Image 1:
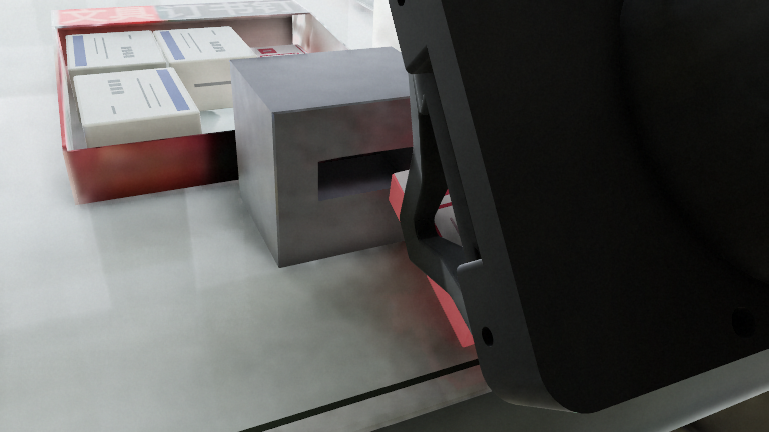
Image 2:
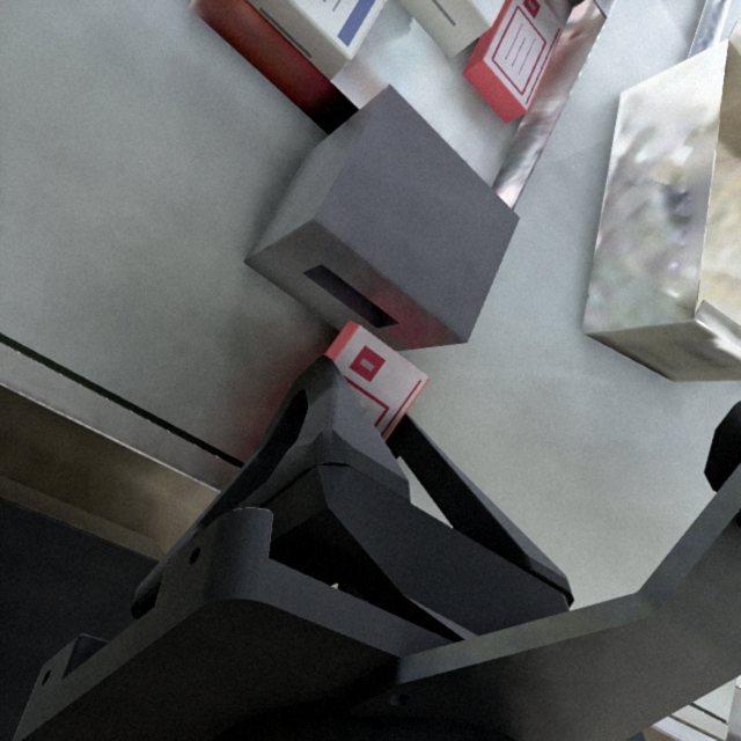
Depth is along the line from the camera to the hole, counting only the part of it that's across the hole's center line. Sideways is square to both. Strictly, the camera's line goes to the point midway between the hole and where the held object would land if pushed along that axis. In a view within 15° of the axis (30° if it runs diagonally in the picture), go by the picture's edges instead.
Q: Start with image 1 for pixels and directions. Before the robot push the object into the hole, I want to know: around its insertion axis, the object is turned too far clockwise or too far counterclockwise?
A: Too far counterclockwise

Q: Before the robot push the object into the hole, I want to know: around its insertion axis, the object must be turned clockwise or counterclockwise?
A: Clockwise

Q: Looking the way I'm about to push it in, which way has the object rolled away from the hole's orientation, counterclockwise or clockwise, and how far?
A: Counterclockwise, 7°.

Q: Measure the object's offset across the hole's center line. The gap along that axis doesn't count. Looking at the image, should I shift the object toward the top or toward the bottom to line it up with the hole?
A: Shift it toward the bottom of the image.

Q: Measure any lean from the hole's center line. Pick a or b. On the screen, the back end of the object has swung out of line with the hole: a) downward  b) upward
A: a

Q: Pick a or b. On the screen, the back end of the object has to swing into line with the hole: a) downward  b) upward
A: b

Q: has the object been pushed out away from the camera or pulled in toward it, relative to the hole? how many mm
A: pushed out away from the camera, 15.3 mm

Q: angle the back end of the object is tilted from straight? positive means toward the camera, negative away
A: -14°

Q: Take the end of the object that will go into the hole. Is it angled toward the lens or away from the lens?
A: Toward the lens
